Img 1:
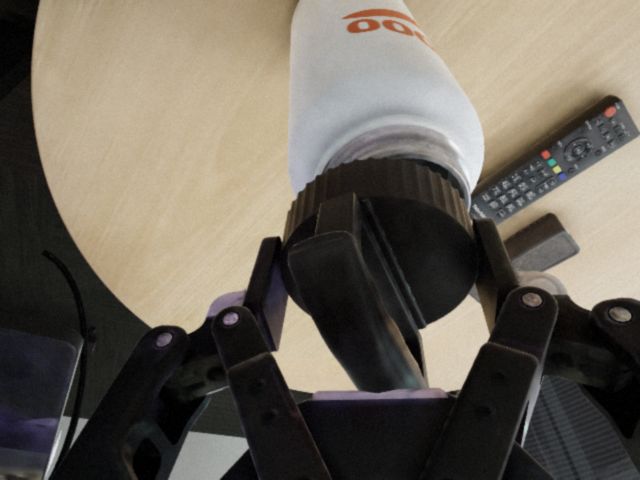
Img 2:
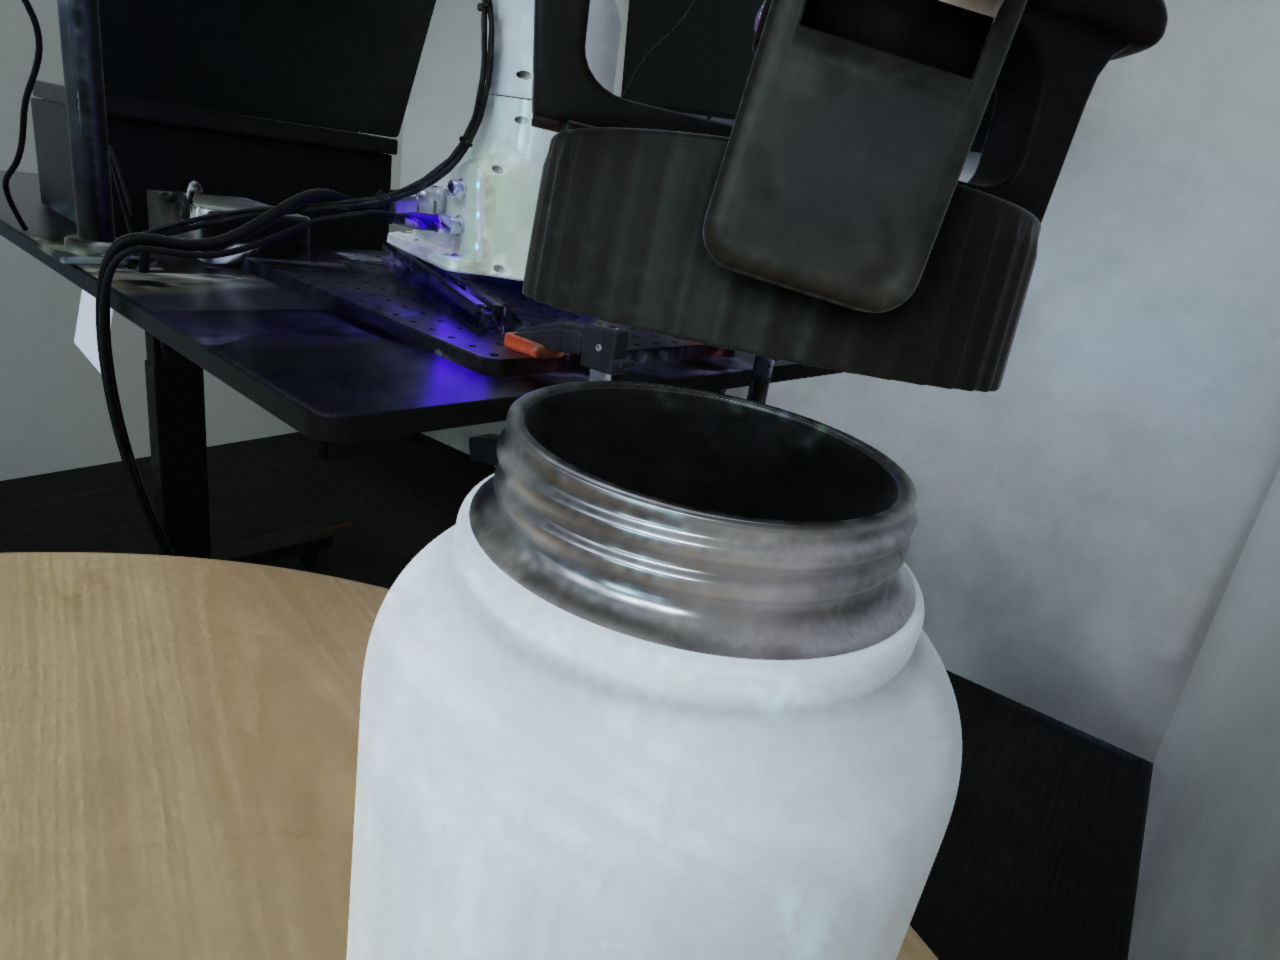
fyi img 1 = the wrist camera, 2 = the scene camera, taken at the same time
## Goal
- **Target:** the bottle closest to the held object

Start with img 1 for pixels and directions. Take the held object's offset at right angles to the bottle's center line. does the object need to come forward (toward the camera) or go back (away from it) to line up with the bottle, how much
back, 4.6 mm
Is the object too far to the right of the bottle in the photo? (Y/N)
N
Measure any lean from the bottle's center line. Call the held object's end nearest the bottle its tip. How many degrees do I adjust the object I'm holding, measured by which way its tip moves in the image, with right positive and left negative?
-6°
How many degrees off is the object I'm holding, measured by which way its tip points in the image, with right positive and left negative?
6°
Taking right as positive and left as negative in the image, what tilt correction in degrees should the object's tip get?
-6°
